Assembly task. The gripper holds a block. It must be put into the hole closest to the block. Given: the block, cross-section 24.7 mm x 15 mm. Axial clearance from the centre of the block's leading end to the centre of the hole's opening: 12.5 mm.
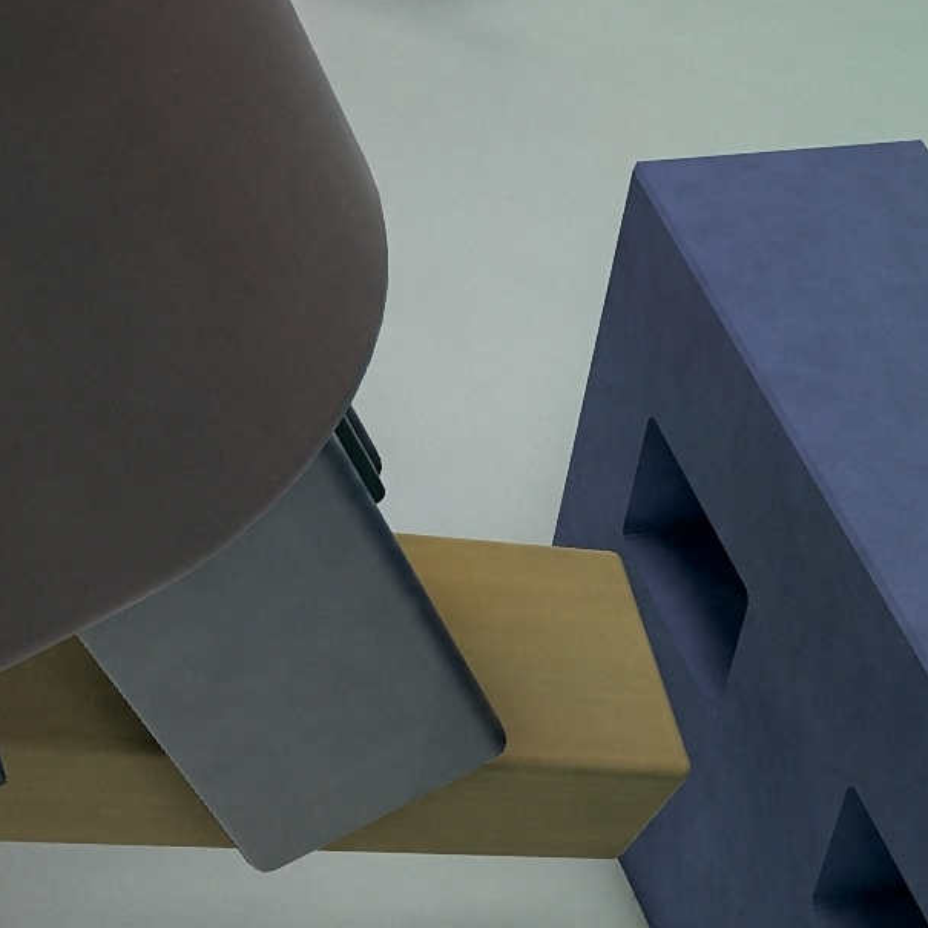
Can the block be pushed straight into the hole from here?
Not yet. Tilt the block's rear end 10° down in the image and 11° farther from the camera, pivoting on its leading end. Turn it 10° counterclockwise, as seen from its rear end. Shift the block 12.2 mm up in the image and 11.2 mm farther from the camera. Then push it straight in.

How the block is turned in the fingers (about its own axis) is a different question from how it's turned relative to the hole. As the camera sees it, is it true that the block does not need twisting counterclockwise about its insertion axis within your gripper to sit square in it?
No

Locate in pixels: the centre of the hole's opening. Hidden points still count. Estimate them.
(682, 564)

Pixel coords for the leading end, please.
(621, 704)

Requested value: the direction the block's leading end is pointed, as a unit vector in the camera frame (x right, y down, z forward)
[0.86, 0.09, 0.50]

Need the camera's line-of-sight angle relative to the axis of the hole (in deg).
67

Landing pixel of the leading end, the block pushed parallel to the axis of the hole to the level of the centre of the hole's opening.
(746, 686)

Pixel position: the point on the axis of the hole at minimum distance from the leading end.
(561, 579)
